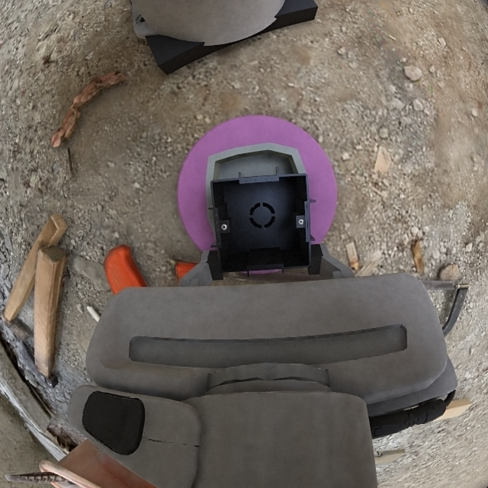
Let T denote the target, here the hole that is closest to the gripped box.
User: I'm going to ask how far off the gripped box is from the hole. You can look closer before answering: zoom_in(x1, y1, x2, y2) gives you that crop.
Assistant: zoom_in(190, 110, 430, 350)
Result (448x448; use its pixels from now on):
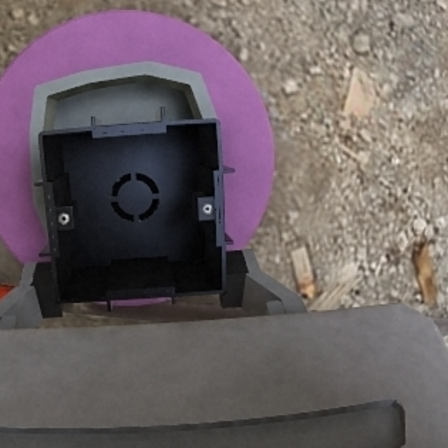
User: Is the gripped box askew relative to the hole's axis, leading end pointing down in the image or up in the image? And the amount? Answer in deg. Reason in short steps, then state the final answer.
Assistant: Leading end at (134, 197)
30 mm back along its center line: (135, 207)
If it were straight, that would be at (134, 206)
The difference has a component of 0.5 px down in the image
At about 2.56 px/mm, that's 0.5 / 2.56 = 0.2 mm
Its tail end leans asin(0.2 / 30) = 0° that way
=> 0°
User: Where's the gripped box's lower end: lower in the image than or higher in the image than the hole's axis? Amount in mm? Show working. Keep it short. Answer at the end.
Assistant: Leading end at (134, 197), hole at (123, 160)
Gap along the axis ≈ 1.7 mm
Pushed straight in, it lands at (134, 196)
Its miss has a component of 36.6 px down in the image
Scale that way ≈ 2.2 px/mm
Offset = 36.6 / 2.2 = 16.6 mm
=> 16.6 mm lower
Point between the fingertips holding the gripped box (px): (139, 266)
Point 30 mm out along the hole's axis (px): (121, 163)
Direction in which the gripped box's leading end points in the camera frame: [0.07, -0.24, 0.97]
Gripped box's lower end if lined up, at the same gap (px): (123, 160)
